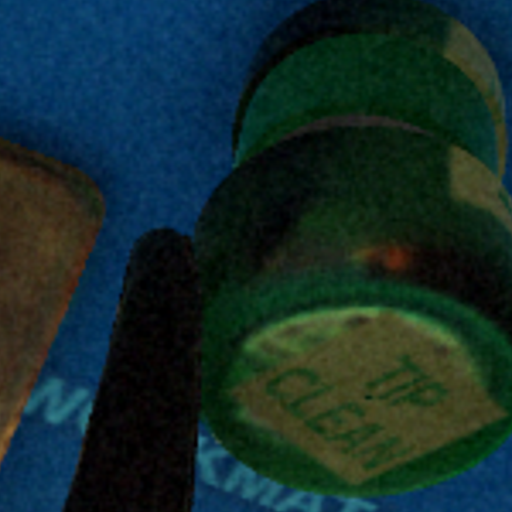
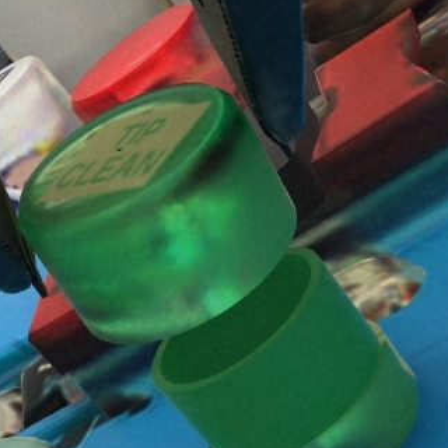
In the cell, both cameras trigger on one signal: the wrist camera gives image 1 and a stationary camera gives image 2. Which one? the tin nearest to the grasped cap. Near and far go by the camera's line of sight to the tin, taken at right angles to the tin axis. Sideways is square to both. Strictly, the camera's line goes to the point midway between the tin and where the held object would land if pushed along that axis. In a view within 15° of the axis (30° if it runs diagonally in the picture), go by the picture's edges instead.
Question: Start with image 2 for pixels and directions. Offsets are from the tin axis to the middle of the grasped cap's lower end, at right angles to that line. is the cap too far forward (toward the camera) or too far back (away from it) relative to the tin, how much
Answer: too far back, 2.1 mm
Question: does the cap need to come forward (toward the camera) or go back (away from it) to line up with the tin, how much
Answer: forward, 2.1 mm
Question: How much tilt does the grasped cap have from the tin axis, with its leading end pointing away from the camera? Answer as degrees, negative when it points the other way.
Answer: 8
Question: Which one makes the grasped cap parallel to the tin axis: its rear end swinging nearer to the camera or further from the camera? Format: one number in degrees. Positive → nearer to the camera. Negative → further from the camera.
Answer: -8
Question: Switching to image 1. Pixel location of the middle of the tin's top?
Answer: x=361, y=222
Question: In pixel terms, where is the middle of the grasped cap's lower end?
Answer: x=357, y=256
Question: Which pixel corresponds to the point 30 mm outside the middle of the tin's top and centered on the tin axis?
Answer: x=341, y=426
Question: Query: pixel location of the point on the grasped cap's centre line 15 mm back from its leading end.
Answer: x=367, y=379
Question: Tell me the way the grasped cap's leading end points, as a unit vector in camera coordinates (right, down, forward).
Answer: [-0.05, -0.70, 0.71]
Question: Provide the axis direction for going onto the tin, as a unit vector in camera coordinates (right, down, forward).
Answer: [0.05, -0.59, 0.81]
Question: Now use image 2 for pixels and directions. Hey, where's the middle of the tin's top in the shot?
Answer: x=234, y=317
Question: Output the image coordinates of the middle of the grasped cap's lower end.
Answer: x=187, y=261
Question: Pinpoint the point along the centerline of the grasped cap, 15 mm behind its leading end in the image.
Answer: x=127, y=163
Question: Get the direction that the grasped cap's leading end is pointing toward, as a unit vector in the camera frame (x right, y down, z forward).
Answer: [0.41, 0.69, 0.60]
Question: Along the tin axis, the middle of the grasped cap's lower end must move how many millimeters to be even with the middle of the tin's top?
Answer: 8.8 mm
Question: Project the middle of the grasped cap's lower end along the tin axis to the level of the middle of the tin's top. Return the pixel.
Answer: x=229, y=312
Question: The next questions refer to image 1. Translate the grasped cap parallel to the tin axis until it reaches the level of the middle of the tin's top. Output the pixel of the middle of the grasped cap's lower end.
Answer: x=362, y=203
